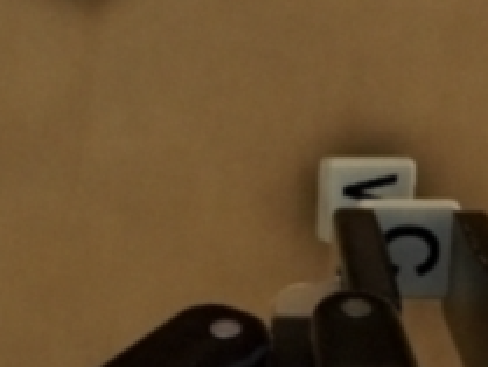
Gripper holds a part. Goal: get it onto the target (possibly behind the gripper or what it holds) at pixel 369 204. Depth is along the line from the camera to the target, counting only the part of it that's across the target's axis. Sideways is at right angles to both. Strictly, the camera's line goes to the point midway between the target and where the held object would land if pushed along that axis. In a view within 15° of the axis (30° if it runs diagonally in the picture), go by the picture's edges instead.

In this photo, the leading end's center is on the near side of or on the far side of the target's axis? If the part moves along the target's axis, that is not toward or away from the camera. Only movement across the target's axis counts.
Far side
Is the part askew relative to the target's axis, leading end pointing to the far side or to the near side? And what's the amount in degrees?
Far side, 3°
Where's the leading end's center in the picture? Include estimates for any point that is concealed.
(404, 245)
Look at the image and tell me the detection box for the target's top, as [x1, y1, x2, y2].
[323, 162, 417, 246]
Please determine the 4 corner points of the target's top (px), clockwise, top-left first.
(327, 162), (417, 162), (411, 246), (323, 246)
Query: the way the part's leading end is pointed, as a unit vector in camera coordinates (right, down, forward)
[0.00, -0.27, 0.96]
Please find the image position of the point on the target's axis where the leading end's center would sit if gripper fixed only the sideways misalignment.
(388, 243)
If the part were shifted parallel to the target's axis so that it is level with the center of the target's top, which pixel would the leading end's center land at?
(384, 206)
